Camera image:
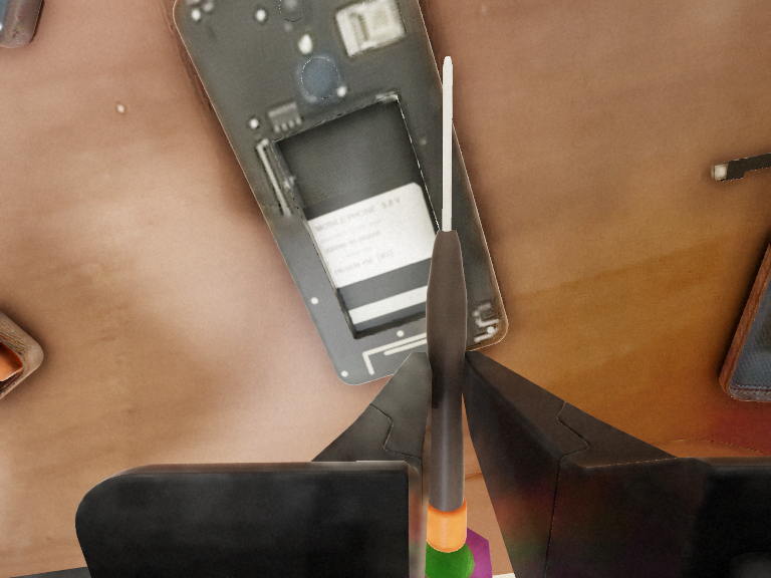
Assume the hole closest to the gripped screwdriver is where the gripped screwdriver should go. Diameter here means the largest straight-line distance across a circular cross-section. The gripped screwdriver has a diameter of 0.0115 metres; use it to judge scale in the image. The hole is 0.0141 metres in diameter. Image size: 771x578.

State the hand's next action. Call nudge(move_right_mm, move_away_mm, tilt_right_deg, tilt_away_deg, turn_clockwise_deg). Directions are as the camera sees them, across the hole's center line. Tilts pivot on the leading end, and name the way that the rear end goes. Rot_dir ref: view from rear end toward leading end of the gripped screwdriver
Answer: nudge(0.5, -4.1, 5, -7, 0)
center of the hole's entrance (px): [444, 557]
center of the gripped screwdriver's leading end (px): [445, 537]
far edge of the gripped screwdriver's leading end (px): [447, 522]
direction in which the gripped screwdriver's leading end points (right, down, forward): [0.03, 0.98, 0.20]
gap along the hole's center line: 2 mm
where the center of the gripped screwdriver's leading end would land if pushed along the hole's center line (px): [444, 543]
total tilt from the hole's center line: 9°
